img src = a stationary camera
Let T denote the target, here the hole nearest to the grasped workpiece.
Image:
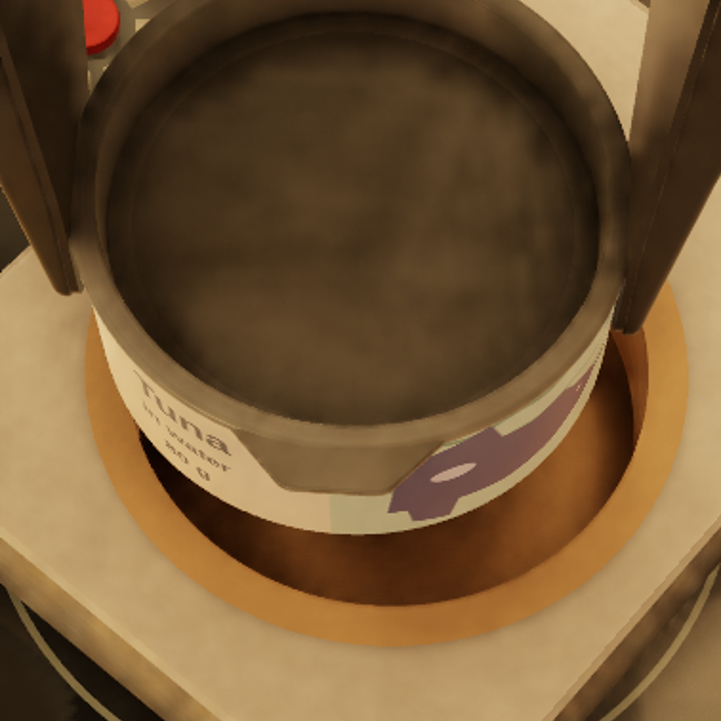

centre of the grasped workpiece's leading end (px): (357, 298)
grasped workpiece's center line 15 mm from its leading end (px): (356, 243)
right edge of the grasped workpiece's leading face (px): (608, 304)
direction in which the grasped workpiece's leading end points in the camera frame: [-0.10, 0.32, 0.94]
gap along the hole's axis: 8.4 mm
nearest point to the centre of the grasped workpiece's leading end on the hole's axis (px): (392, 332)
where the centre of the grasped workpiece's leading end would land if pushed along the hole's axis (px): (357, 328)

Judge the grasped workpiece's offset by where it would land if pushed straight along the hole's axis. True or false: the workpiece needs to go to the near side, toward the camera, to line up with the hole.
True
